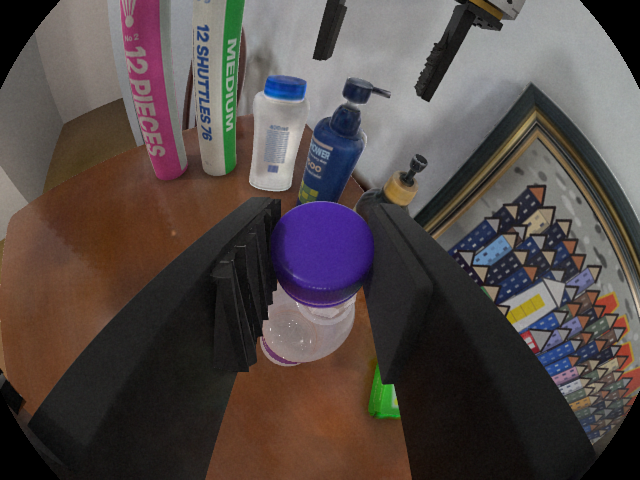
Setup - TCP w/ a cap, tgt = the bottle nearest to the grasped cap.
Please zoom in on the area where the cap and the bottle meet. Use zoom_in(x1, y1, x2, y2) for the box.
zoom_in(230, 200, 400, 370)
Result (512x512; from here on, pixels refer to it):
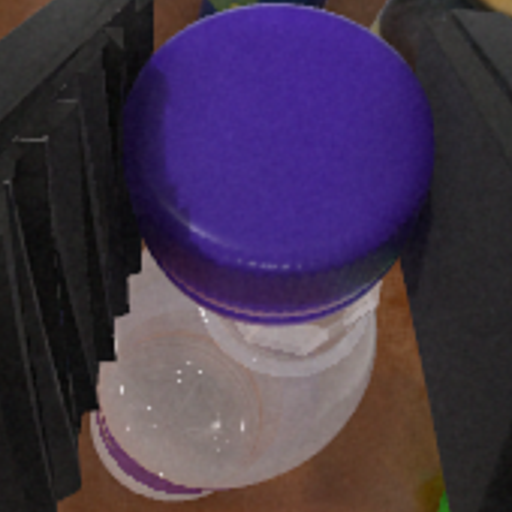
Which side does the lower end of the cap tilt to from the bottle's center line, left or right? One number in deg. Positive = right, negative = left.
11.4
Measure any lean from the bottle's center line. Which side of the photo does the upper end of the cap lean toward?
The left.
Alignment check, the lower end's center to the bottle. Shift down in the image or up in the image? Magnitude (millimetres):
up, 4 mm
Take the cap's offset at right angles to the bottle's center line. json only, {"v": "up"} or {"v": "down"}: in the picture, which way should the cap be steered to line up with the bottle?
{"v": "up"}
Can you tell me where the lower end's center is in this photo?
[274, 198]
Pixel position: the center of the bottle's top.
[309, 257]
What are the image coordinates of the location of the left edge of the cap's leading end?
[139, 197]
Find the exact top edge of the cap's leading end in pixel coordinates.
[273, 88]
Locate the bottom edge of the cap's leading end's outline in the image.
[274, 328]
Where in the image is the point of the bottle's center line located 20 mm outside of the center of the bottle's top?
[353, 203]
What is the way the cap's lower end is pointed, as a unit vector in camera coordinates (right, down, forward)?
[-0.03, 0.54, 0.84]
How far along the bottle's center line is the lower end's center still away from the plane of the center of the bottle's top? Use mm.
27 mm
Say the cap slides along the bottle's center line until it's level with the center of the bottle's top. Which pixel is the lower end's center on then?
[230, 276]
